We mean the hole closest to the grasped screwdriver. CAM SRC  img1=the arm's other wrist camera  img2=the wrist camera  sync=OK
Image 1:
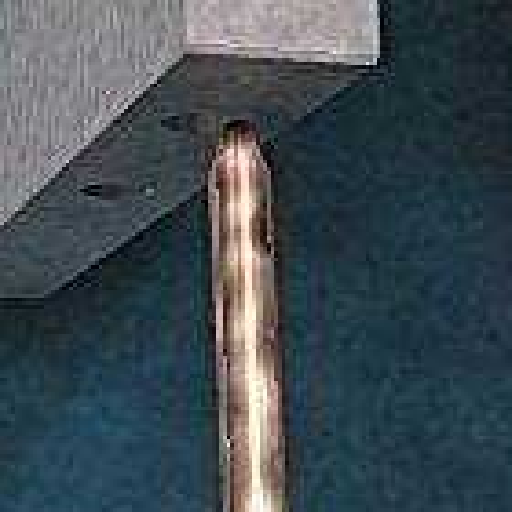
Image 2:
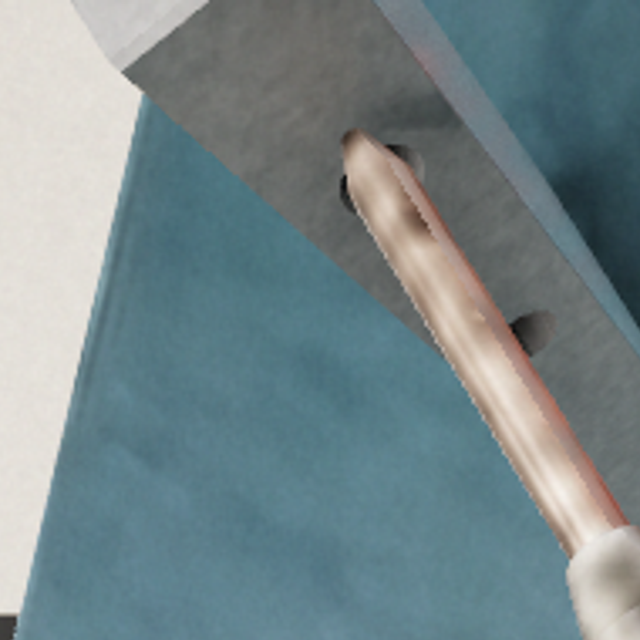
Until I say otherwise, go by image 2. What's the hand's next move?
Tilt the grasped screwdriver's tail end 5° away from the camera, pivoting on its leading end. Shift the grasped screwdriver 6.9 mm away from the camera. Then guide it straight in.
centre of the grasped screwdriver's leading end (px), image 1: (237, 124)
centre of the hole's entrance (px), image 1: (201, 123)
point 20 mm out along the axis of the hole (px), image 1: (203, 375)
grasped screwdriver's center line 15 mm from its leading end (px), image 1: (246, 316)
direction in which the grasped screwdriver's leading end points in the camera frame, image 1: [-0.05, -0.94, 0.34]
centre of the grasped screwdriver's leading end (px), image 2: (355, 141)
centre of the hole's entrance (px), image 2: (382, 181)
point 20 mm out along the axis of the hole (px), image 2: (529, 415)
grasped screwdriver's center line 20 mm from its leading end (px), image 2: (501, 381)
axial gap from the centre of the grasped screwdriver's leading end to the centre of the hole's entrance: 1.7 mm
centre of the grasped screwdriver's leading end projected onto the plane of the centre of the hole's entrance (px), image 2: (341, 120)
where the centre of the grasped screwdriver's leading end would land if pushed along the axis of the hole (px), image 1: (236, 103)
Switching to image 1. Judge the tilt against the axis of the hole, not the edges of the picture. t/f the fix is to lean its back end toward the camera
false
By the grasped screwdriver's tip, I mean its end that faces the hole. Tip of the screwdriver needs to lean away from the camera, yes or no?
No
